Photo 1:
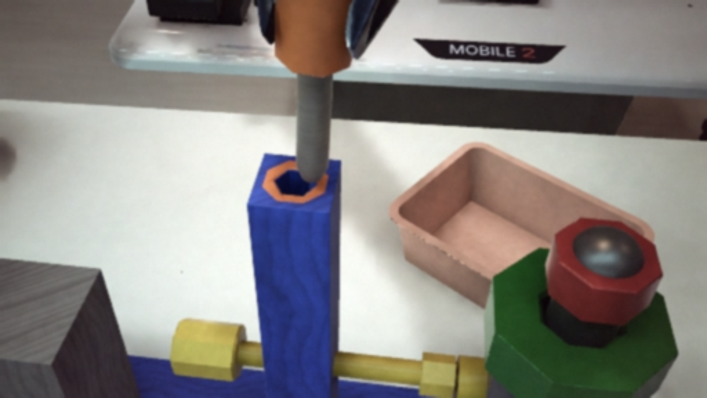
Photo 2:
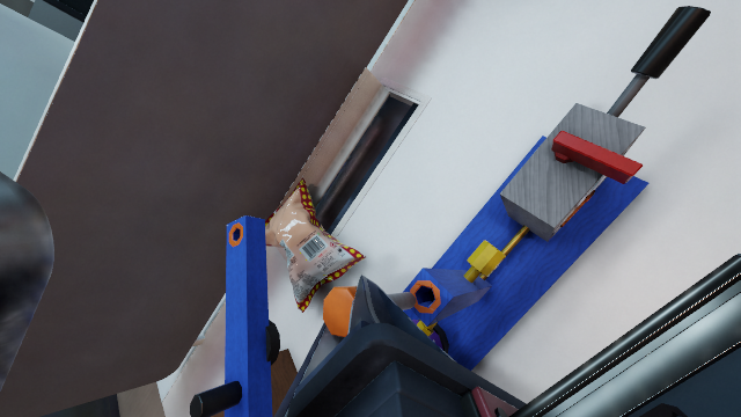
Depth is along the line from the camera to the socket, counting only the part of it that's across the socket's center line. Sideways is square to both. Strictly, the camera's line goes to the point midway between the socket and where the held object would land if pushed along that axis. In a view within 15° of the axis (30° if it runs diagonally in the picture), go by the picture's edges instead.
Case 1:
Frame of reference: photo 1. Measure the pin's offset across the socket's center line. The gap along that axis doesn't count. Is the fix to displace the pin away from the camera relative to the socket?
Yes
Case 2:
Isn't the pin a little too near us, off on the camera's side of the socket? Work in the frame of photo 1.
Yes
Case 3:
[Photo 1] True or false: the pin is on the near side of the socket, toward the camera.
True
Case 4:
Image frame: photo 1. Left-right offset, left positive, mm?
-5.2 mm
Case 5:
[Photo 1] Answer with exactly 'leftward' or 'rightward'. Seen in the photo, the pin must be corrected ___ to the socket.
leftward
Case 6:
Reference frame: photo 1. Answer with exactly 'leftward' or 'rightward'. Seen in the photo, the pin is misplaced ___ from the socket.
rightward
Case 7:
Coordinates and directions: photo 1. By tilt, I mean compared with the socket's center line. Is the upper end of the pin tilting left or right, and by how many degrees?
Right, 2 degrees
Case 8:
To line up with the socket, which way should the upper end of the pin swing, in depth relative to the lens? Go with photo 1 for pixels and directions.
Away from the lens
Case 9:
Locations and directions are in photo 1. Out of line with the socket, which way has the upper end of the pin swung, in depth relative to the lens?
Toward the lens
